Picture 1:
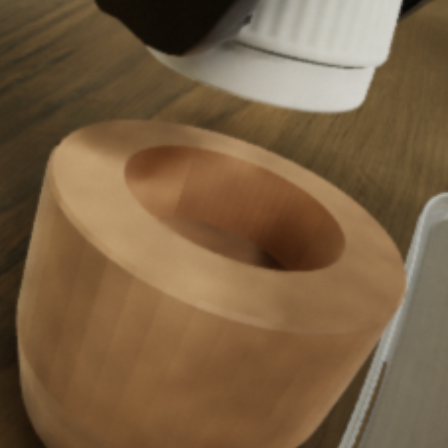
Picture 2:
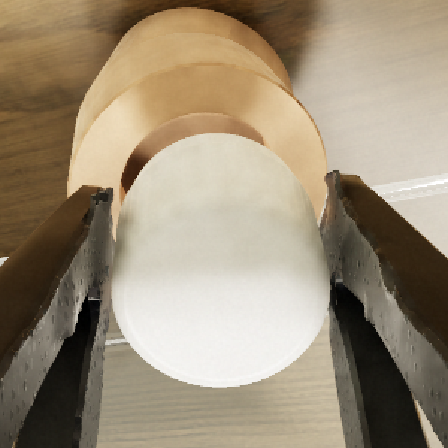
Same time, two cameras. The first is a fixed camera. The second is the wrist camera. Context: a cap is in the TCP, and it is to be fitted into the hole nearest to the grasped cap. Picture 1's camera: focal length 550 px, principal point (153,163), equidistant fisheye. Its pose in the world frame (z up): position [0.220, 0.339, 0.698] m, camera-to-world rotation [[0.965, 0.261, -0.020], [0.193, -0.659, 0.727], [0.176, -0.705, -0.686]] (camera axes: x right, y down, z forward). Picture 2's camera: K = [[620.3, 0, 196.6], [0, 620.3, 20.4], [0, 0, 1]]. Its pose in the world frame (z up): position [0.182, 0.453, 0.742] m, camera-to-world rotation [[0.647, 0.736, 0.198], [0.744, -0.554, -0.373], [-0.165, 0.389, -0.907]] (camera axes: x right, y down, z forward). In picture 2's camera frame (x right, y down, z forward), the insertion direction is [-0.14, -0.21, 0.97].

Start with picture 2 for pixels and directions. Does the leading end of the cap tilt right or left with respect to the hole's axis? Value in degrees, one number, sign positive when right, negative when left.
7

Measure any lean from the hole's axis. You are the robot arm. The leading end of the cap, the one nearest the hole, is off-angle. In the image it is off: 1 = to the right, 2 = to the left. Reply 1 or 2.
1

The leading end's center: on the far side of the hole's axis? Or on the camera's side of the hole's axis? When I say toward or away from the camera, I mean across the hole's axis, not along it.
camera's side

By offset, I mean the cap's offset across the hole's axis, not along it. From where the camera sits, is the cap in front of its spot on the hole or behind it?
in front
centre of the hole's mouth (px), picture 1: (238,199)
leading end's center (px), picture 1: (255,64)
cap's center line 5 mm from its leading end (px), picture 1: (265,27)
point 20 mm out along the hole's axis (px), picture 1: (292,60)
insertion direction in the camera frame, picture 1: [-0.28, 0.88, 0.39]
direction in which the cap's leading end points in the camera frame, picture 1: [-0.19, 0.85, 0.48]
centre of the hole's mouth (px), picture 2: (201,189)
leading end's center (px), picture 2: (215,214)
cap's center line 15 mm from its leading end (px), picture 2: (219,270)
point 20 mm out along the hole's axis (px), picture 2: (219,248)
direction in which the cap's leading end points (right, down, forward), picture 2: [-0.01, -0.22, 0.98]
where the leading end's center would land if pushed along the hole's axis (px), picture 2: (200,167)
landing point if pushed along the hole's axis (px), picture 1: (212,182)
